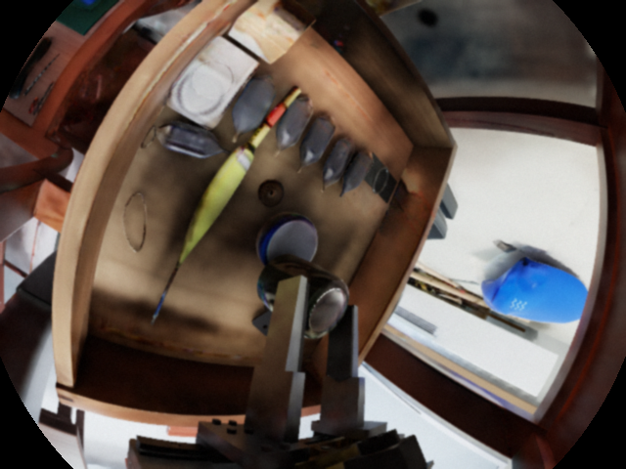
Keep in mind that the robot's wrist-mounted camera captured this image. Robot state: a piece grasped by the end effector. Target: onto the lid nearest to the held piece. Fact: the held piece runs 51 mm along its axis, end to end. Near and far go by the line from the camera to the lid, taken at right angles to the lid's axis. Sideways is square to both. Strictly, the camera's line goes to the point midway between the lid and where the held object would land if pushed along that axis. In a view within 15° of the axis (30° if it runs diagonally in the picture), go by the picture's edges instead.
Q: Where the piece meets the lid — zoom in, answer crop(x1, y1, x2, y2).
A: crop(170, 140, 390, 360)
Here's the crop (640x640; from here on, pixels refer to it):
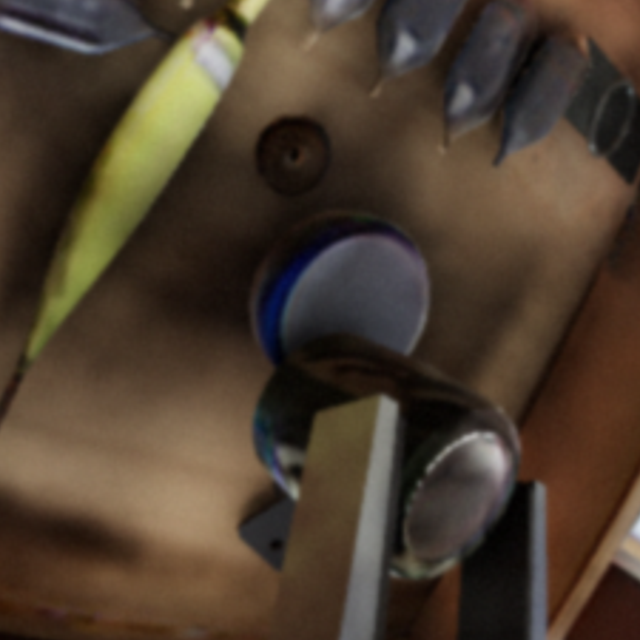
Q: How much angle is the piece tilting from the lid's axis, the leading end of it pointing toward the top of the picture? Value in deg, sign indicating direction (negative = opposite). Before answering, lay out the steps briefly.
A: Leading end at [319, 406]
50 mm back along its center line: [460, 488]
If it were straight, that would be at [446, 517]
The difference has a component of 32.4 px toward the top of the picture
At about 5.49 px/mm, that's 32.4 / 5.49 = 5.9 mm
Its rear end leans asin(5.9 / 50) = 7° that way, so its leading end points toward the bottom of the picture
=> -7
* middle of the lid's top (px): [356, 312]
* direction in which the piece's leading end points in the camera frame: [-0.62, -0.15, 0.77]
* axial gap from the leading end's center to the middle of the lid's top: 4.4 mm
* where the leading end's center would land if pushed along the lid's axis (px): [310, 399]
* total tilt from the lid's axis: 7°
